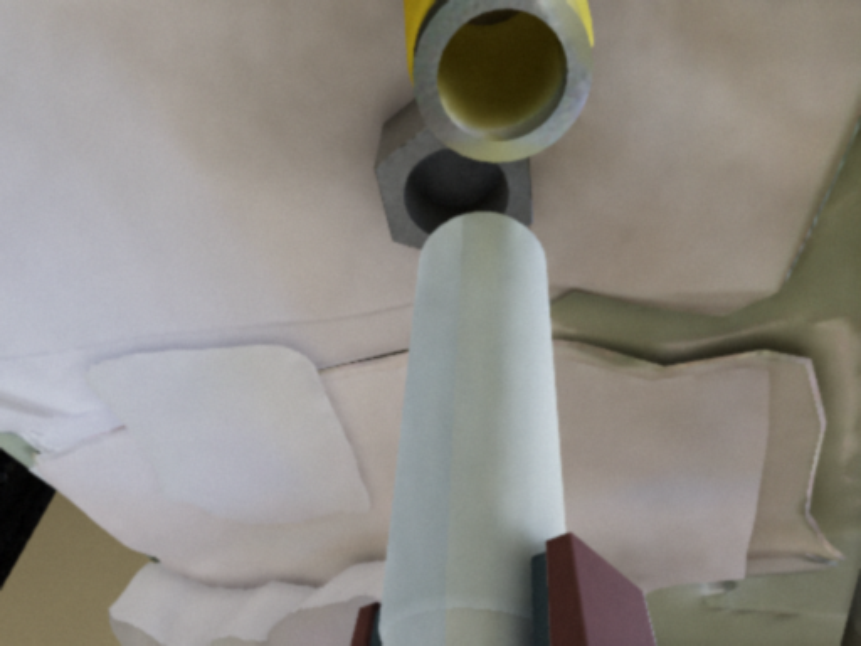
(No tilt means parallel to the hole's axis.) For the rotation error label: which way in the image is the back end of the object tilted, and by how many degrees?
Left, 2°
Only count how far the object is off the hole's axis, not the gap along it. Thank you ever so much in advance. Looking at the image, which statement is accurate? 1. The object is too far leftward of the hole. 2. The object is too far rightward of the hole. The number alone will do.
2
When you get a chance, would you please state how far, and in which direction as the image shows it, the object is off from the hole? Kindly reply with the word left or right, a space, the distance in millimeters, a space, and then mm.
right 7.6 mm
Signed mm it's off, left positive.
-7.6 mm
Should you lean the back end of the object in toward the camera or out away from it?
away
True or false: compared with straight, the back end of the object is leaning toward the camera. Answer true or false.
true
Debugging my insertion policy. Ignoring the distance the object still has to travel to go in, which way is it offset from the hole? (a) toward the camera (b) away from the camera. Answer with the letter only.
a
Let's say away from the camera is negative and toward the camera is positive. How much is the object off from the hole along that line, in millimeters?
+5.5 mm
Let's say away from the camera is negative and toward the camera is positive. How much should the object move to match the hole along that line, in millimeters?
-5.5 mm
